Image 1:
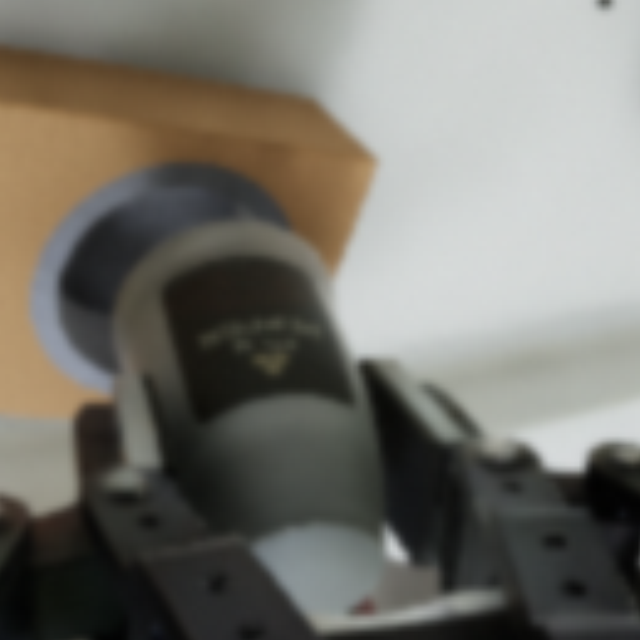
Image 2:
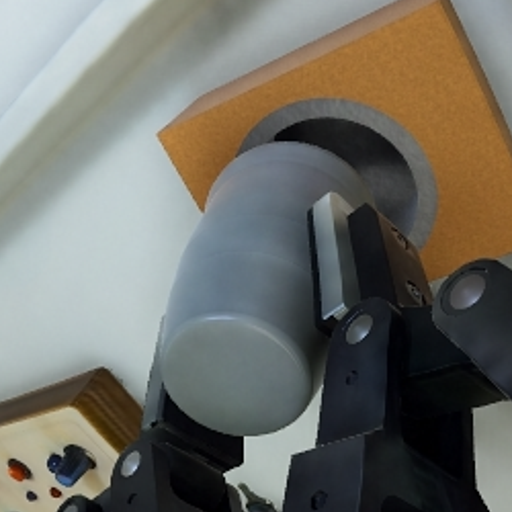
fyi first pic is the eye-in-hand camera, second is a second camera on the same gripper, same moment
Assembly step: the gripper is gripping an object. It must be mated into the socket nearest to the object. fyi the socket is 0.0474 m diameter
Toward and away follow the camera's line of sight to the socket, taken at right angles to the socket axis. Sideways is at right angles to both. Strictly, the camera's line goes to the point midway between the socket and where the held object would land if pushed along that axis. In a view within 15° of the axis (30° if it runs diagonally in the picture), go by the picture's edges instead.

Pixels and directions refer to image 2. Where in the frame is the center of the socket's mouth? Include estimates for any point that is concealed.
(331, 198)
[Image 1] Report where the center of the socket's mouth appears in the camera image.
(167, 289)
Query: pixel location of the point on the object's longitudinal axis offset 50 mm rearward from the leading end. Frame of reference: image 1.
(273, 490)
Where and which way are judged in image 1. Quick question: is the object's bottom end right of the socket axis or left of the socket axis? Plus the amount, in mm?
right, 7.7 mm
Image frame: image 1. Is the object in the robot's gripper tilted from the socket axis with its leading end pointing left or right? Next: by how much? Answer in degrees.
right, 7°
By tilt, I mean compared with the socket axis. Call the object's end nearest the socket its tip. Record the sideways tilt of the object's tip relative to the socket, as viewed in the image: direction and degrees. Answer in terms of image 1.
Right, 7°
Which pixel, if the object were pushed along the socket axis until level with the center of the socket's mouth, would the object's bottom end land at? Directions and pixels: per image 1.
(212, 295)
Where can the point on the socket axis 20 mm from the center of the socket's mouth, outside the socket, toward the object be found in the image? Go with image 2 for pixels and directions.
(317, 234)
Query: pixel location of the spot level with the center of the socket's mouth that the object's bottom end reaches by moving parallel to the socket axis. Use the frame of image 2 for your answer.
(298, 209)
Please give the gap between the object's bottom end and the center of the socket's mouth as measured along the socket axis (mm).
8.1 mm
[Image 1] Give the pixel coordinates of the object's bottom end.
(224, 316)
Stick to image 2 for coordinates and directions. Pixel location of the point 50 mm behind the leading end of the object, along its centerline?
(255, 320)
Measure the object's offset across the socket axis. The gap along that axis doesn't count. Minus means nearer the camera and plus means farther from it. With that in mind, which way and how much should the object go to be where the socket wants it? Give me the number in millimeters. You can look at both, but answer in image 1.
-7.1 mm
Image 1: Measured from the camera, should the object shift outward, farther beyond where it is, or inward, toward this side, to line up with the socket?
Inward
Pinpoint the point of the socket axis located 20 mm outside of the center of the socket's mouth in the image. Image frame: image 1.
(194, 344)
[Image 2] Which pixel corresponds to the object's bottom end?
(291, 223)
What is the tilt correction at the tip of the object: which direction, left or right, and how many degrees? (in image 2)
Right, 3°
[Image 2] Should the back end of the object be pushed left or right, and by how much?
Left, 3°
